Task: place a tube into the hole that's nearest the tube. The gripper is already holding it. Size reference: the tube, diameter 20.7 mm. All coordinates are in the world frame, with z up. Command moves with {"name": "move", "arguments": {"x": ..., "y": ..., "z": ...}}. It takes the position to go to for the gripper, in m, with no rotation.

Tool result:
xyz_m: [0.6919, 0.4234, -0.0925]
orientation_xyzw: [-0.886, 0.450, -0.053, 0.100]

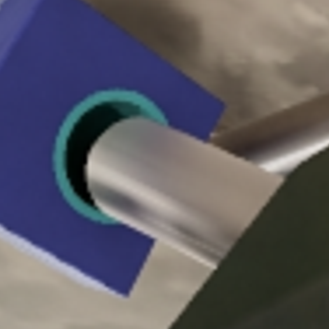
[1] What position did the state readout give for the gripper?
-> [0.6919, 0.4234, -0.0925]

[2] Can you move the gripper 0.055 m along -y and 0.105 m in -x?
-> {"name": "move", "arguments": {"x": 0.5869, "y": 0.3684, "z": -0.0925}}
